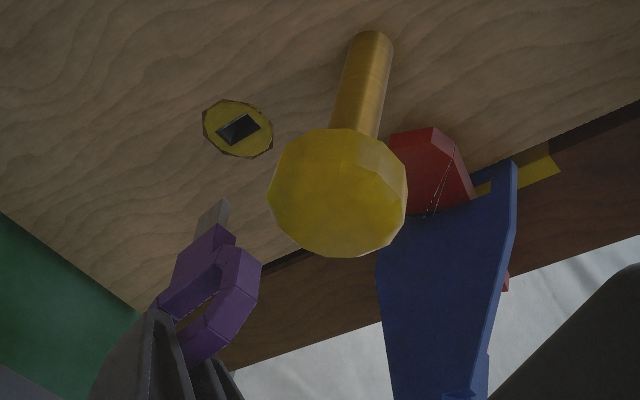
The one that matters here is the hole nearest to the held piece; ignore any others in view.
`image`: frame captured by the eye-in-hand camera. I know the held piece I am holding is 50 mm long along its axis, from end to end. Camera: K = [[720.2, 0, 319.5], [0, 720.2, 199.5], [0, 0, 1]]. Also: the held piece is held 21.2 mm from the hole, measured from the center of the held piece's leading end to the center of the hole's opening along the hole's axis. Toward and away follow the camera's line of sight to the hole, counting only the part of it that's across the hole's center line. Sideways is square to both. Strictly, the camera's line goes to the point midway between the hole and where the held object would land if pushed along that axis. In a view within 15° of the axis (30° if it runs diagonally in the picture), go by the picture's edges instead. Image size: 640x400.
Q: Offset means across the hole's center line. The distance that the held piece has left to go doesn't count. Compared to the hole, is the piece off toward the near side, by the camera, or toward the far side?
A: Toward the far side, 6.8 mm.
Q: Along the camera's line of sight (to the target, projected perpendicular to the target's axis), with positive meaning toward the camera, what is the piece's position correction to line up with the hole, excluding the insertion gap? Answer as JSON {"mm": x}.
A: {"mm": 6.8}
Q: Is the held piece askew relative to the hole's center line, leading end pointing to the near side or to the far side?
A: far side
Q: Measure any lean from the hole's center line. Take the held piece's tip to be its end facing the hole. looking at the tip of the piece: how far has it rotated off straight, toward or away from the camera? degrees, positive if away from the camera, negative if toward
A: +13°
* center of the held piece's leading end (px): [216, 206]
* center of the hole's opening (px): [237, 129]
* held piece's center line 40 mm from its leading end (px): [189, 324]
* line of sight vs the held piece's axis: 38°
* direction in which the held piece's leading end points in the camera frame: [0.02, -0.59, 0.81]
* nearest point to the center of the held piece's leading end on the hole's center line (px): [213, 185]
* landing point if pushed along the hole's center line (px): [239, 150]
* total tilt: 14°
